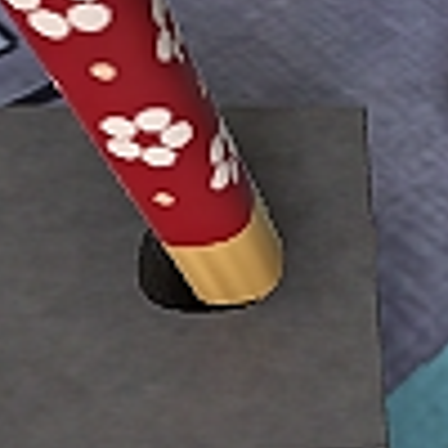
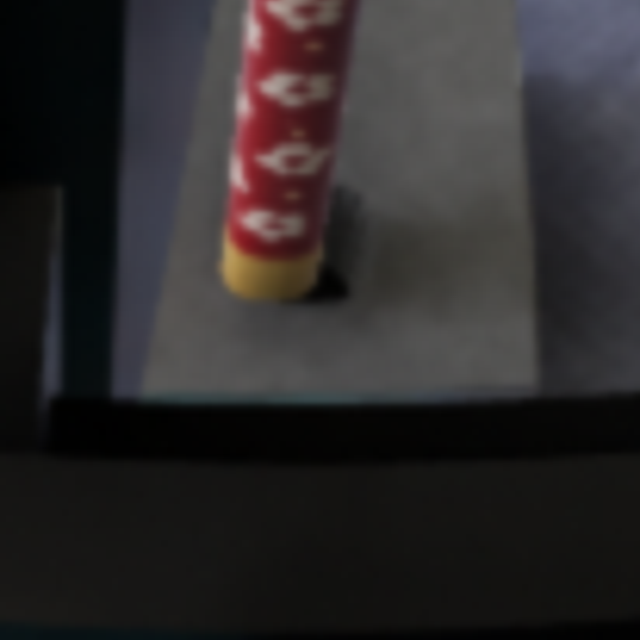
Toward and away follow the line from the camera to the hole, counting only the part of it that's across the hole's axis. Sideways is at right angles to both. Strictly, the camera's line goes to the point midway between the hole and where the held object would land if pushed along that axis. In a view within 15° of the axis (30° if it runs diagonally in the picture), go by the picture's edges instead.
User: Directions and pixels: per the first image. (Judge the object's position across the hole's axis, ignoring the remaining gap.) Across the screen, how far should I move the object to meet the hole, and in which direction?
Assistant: 2 mm to the left
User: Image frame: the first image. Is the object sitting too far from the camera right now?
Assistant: No
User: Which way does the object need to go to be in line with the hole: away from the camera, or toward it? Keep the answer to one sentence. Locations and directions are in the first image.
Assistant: It needs to go away from the camera.
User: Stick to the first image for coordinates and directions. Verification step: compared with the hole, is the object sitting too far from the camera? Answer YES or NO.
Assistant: NO
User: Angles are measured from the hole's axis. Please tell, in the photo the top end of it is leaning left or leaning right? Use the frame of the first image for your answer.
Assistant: left
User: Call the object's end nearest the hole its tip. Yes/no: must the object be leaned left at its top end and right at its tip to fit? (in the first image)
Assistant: no
